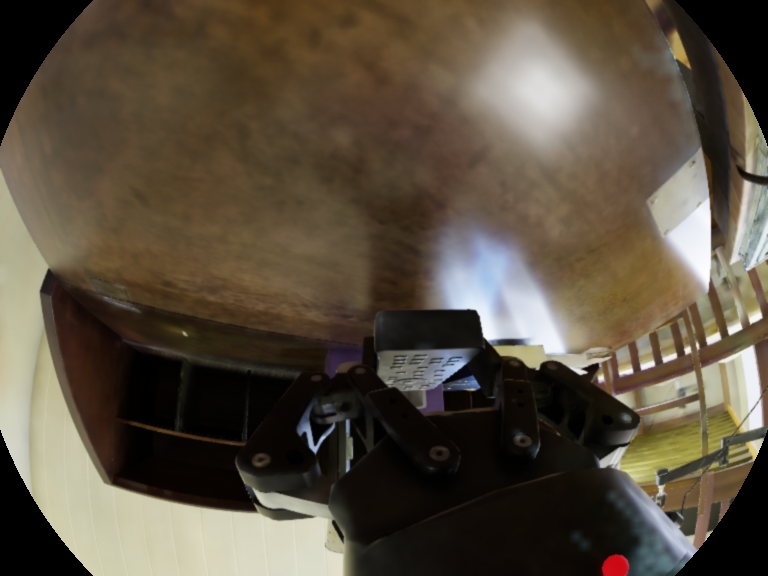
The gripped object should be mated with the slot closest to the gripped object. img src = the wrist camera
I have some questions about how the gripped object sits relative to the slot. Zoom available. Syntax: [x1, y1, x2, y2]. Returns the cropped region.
[290, 230, 570, 510]
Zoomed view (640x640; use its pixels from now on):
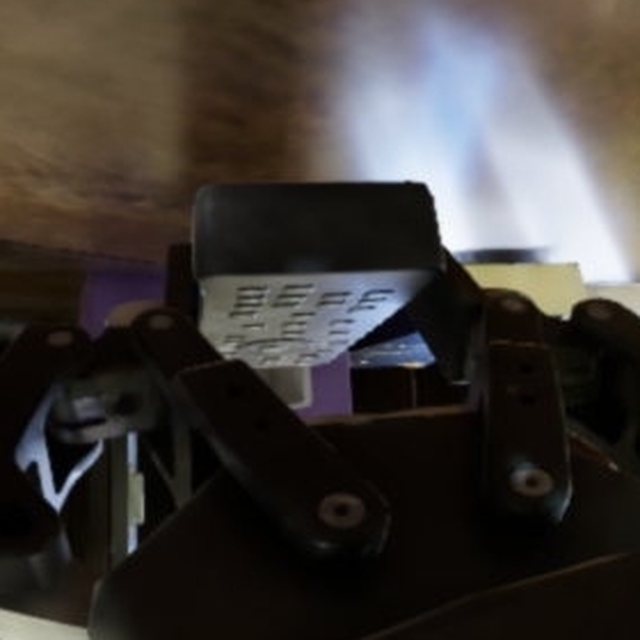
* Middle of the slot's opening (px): (241, 375)
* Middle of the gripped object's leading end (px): (255, 341)
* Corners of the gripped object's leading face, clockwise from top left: (190, 316), (317, 314), (321, 364), (191, 369)
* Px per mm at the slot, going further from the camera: 2.0
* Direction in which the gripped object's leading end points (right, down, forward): [-0.06, 0.49, 0.87]
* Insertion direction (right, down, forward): [-0.28, 0.43, 0.86]
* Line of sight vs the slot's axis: 19 degrees
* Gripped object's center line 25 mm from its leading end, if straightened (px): (278, 332)
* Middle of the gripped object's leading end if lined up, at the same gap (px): (271, 367)
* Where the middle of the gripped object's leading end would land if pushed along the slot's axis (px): (227, 352)
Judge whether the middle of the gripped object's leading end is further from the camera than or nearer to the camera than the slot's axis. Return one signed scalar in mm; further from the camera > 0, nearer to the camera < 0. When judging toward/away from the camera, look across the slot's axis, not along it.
-2.7
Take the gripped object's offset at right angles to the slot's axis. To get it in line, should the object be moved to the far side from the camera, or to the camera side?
To the far side from the camera, 2.7 mm.
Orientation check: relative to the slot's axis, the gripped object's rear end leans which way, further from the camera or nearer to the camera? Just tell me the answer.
Nearer
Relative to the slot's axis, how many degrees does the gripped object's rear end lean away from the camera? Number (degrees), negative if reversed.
-12
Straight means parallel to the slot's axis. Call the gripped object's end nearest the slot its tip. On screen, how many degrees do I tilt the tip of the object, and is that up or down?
7°, up
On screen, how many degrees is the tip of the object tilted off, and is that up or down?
7°, down
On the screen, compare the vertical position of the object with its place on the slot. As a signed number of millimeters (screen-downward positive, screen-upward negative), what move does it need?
+12.4 mm
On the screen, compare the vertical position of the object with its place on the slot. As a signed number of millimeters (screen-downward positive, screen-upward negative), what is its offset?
-12.4 mm
